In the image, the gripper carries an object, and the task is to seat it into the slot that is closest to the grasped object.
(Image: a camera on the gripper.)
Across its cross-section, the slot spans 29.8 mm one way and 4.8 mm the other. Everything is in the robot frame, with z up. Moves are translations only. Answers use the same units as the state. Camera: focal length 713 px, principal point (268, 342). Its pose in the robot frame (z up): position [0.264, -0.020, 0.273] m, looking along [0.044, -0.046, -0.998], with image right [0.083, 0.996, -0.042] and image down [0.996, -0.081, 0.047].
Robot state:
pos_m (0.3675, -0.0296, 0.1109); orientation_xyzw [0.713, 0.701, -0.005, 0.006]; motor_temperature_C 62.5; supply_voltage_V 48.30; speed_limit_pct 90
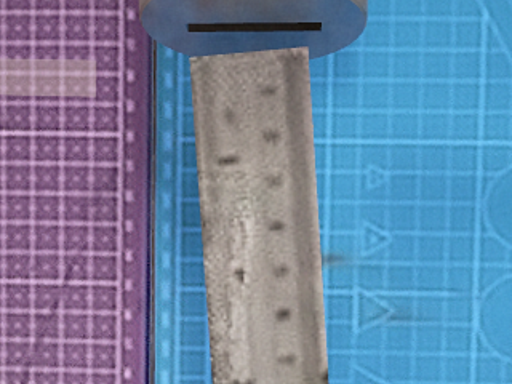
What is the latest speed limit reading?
90%
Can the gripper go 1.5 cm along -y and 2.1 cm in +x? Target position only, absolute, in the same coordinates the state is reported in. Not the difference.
(0.3885, -0.0446, 0.1109)
